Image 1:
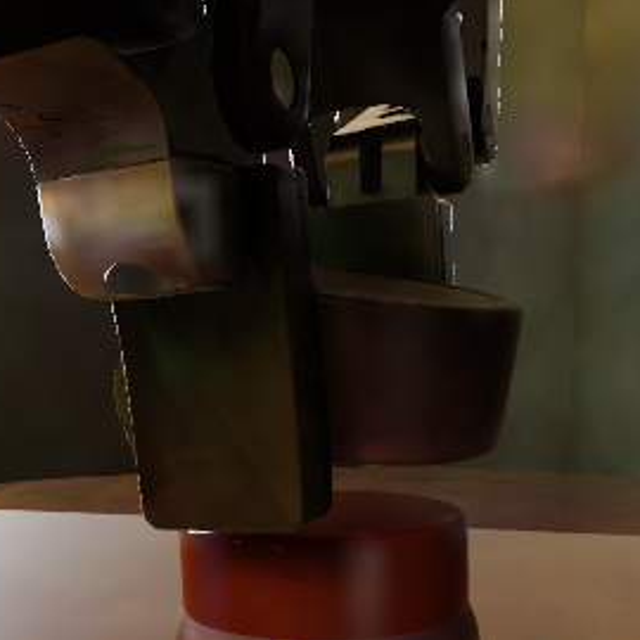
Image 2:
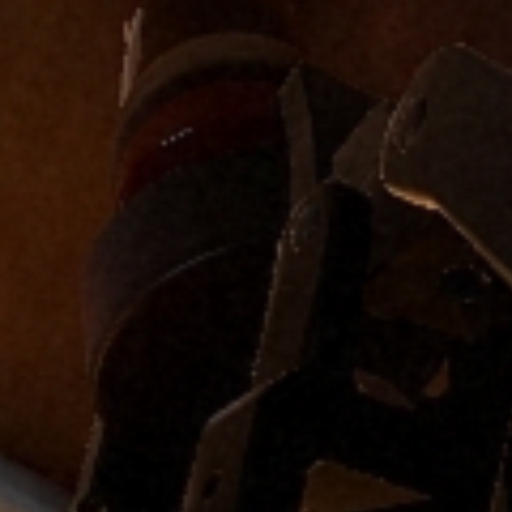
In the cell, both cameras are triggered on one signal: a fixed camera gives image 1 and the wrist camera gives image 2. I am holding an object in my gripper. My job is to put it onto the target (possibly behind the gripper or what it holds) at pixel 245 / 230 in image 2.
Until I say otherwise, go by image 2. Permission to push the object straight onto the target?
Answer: No. Swing the object's back end 6 deg left and 10 deg closer to the camera, pivoting on its leading end. Then push it straight on.
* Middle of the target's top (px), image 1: (322, 508)
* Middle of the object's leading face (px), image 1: (320, 416)
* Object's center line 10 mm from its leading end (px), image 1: (329, 345)
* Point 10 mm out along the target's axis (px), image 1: (320, 438)
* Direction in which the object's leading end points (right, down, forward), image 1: [-0.11, 0.93, 0.34]
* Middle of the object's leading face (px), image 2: (252, 275)
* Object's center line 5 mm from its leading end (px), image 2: (260, 299)
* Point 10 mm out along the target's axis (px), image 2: (250, 265)
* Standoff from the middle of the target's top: 13.2 mm
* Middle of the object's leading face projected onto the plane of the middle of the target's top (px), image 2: (245, 229)
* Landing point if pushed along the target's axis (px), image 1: (322, 508)
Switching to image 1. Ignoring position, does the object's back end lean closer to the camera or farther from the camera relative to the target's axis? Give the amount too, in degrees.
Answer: 9 deg closer
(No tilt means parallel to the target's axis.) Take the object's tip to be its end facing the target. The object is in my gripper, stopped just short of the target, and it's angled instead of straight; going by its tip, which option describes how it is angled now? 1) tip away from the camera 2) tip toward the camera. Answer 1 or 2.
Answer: 1
